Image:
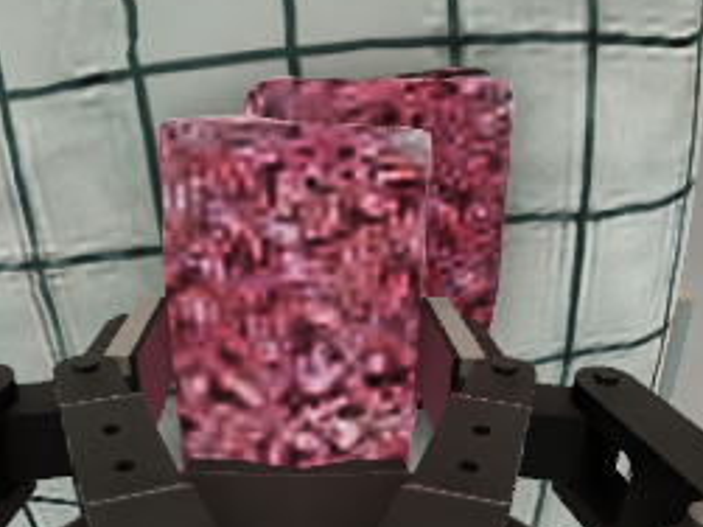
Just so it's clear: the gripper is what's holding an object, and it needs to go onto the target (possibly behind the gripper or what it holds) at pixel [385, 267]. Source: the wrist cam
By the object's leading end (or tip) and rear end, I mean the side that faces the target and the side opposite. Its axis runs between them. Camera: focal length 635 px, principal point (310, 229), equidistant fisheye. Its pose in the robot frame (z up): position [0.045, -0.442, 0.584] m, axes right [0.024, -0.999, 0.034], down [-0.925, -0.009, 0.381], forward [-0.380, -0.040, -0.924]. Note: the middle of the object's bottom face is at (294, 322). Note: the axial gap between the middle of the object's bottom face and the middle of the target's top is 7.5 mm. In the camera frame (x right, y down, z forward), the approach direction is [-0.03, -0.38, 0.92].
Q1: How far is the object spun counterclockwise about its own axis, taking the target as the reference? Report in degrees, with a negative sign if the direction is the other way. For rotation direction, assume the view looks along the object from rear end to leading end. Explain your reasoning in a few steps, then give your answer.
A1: Across its leading end, its midline runs from (170, 321) to (418, 321)
Matched to the target, that would run from (170, 324) to (418, 318)
So it's rolled about 2° clockwise
Answer: -2
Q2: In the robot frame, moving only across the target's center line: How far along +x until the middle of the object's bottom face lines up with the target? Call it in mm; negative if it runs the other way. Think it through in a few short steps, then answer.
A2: Move right ≈ 24.1 mm, along [0.18, -0.98, 0.00]
Move farther from the camera ≈ -7.1 mm, along [-0.98, -0.18, 0.00]
x: 24.1 × 0.18 + -7.1 × -0.98 = 11.3 mm
Answer: 11.3
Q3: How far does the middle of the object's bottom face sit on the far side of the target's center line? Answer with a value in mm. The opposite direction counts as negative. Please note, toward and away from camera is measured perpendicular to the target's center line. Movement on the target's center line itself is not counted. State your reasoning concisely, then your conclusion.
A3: Leading end at (294, 322), target at (385, 267)
Gap along the axis ≈ 7.5 mm
Pushed straight on, it lands at (294, 307)
Its miss has a component of 24.9 px farther from the camera
Scale that way ≈ 3.53 px/mm
Offset = 24.9 / 3.53 = 7.1 mm
Answer: 7.1
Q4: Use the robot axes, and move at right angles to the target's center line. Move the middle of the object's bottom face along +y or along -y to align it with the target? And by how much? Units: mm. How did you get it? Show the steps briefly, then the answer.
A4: Move right ≈ 24.1 mm, along [0.18, -0.98, 0.00]
Move farther from the camera ≈ -7.1 mm, along [-0.98, -0.18, 0.00]
y: 24.1 × -0.98 + -7.1 × -0.18 = -22.3 mm
Answer: -y, 22.3 mm
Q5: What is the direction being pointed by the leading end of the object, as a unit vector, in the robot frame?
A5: [-0.14, -0.01, -0.99]
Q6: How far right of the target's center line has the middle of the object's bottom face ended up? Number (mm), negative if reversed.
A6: -24.1
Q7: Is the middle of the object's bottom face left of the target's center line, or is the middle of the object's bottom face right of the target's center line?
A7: left
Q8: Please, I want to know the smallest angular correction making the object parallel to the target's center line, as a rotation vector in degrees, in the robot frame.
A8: [1, -8, 0]
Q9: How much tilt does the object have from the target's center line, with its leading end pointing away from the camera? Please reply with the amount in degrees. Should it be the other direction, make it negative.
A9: 8
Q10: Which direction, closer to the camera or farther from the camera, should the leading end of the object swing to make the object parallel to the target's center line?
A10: closer
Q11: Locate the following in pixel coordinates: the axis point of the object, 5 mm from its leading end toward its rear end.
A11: (294, 330)
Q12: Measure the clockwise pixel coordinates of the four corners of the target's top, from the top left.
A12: (252, 80), (518, 79), (482, 407), (270, 419)
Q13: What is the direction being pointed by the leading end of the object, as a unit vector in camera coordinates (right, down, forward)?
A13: [-0.03, -0.25, 0.97]
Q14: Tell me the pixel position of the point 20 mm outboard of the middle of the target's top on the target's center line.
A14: (397, 307)
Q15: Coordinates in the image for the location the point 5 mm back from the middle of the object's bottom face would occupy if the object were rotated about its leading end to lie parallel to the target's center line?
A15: (294, 333)
